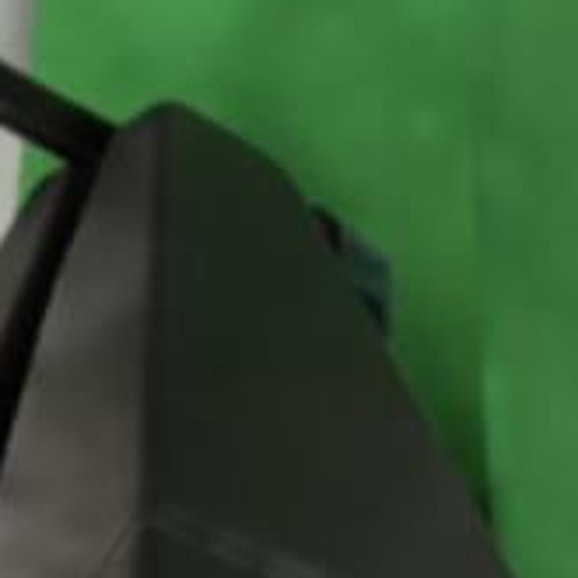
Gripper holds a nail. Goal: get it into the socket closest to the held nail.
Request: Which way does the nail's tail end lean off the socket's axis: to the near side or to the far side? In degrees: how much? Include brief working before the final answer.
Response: Leading end at [310, 261]
20 mm back along its center line: [71, 131]
If it were straight, that would be at [90, 139]
The difference has a component of 21.1 px to the far side
At about 11.42 px/mm, that's 21.1 / 11.42 = 1.8 mm
Its tail end leans asin(1.8 / 20) = 5° that way, so its leading end points to the near side
Answer: Far side, 5 deg

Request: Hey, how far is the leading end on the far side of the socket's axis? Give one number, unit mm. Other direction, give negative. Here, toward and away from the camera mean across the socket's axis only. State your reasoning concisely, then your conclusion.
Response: Leading end at [310, 261], socket at [316, 316]
Gap along the axis ≈ 6.8 mm
Pushed straight in, it lands at [375, 297]
Its miss has a component of 43.5 px to the near side
Scale that way ≈ 11.92 px/mm
Offset = 43.5 / 11.92 = 3.6 mm
Answer: -3.6

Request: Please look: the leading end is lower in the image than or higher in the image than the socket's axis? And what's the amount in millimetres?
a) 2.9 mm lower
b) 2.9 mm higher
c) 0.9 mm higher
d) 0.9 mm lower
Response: b
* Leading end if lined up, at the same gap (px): [251, 282]
